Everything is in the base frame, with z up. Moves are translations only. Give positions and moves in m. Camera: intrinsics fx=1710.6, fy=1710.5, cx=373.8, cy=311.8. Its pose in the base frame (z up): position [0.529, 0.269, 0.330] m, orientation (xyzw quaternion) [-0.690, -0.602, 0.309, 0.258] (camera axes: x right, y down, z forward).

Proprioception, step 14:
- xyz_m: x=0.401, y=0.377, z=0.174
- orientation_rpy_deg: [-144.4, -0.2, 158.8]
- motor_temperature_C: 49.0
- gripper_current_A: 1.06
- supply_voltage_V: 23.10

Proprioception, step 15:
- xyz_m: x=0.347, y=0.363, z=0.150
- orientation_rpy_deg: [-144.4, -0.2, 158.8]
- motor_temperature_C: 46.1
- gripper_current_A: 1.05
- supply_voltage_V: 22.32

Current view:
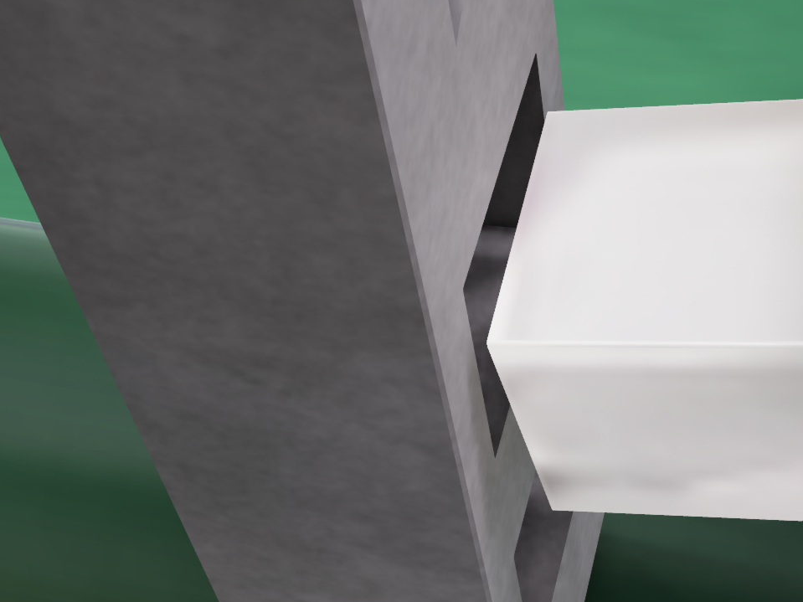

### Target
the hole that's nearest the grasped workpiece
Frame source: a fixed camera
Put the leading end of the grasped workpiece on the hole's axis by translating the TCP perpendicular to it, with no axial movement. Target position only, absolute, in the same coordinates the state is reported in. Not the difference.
x=0.343, y=0.365, z=0.157

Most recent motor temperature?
46.1 C
